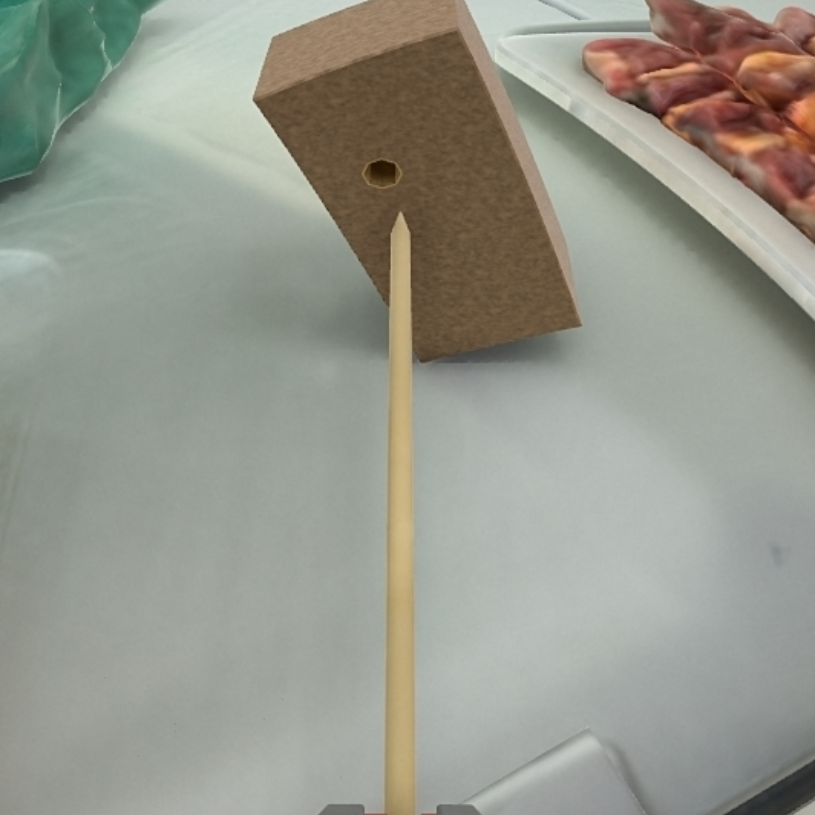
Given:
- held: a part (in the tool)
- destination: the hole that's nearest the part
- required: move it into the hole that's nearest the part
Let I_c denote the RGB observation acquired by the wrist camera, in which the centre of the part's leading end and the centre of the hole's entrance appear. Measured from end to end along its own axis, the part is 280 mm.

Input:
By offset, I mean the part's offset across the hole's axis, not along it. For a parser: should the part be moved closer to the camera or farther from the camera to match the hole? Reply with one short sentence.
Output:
It should be moved closer to the camera.
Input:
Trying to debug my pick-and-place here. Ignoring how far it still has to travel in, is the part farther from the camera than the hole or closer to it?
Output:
Farther
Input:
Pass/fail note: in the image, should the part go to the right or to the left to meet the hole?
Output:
To the left
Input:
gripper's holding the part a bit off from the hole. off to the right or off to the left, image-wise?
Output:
to the right
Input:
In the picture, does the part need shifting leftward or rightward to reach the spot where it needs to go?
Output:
It needs shifting leftward.
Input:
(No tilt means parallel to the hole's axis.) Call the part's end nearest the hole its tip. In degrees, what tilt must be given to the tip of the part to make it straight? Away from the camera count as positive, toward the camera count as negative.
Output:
-6°
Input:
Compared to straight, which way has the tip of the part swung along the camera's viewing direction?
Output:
Away from the camera
